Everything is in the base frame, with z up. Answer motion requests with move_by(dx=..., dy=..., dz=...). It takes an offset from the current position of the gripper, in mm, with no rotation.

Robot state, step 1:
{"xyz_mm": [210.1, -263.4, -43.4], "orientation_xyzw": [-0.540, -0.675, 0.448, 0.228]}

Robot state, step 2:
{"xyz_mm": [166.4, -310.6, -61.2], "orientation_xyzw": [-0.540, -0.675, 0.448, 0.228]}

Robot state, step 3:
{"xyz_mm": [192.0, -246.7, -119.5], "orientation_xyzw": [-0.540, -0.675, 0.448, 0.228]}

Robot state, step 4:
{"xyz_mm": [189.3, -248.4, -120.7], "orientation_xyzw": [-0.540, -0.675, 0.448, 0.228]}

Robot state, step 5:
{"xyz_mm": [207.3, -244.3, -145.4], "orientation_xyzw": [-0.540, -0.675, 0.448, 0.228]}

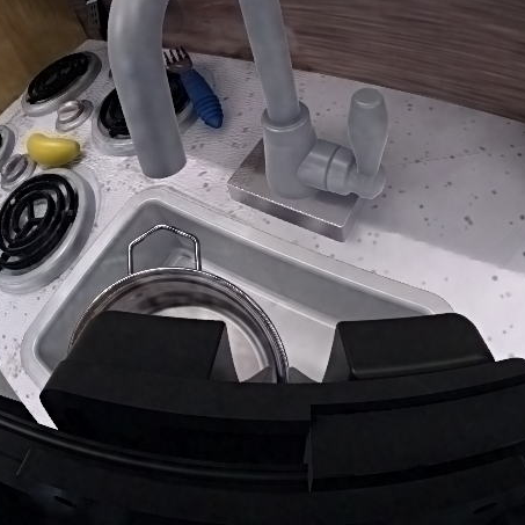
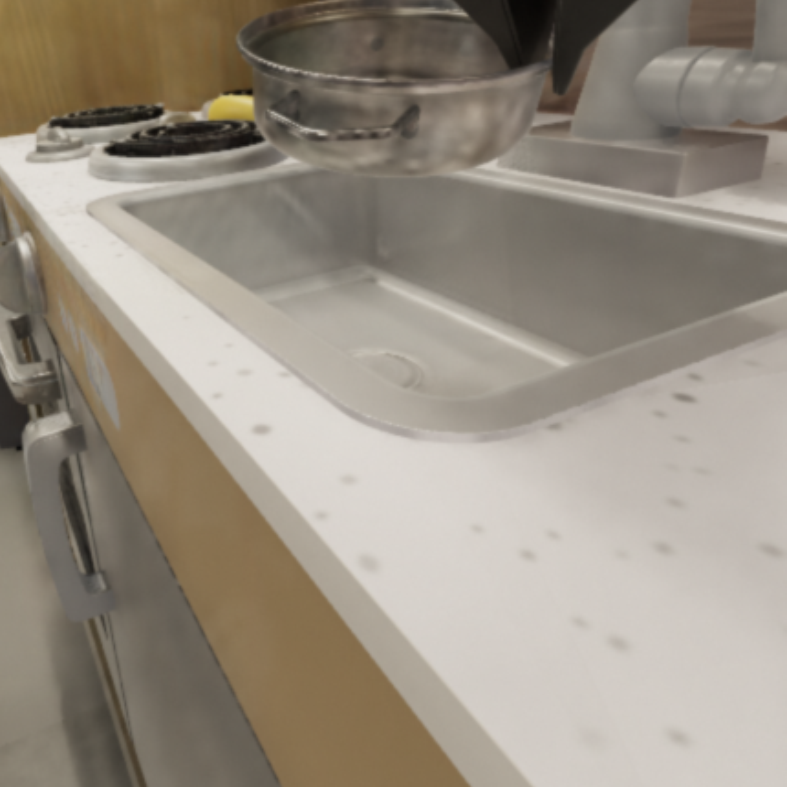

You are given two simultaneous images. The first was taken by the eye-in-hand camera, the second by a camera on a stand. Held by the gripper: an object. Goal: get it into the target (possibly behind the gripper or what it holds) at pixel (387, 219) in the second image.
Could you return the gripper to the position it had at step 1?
move_by(dx=2.8, dy=-19.1, dz=102.0)
